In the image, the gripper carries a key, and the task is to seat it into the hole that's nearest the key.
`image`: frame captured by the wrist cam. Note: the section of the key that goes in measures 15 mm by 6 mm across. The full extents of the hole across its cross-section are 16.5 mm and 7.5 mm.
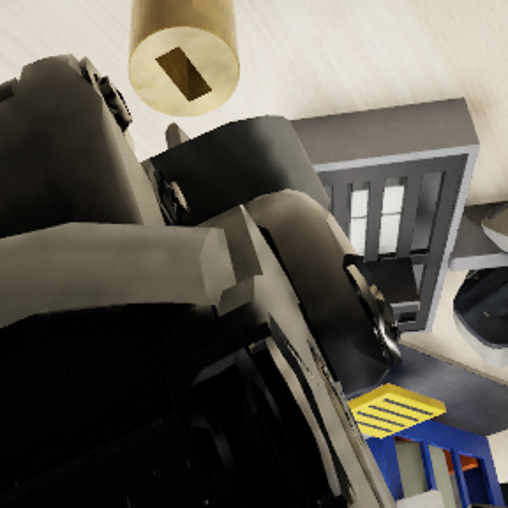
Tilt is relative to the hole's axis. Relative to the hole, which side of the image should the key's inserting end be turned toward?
Right
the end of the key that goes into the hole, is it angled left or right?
left
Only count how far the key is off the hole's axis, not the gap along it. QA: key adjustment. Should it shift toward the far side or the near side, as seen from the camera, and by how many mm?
Near side, 4.1 mm
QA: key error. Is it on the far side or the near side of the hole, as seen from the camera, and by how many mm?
Far side, 4.1 mm
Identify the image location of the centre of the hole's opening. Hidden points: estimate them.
(184, 75)
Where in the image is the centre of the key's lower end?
(181, 133)
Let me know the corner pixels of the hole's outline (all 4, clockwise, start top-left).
(154, 59), (179, 45), (212, 90), (189, 102)
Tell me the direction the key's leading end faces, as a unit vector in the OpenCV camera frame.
[-0.20, -0.86, 0.47]
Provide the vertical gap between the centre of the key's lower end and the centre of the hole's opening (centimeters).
1.70 cm
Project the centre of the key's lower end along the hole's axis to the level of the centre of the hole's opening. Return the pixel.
(180, 87)
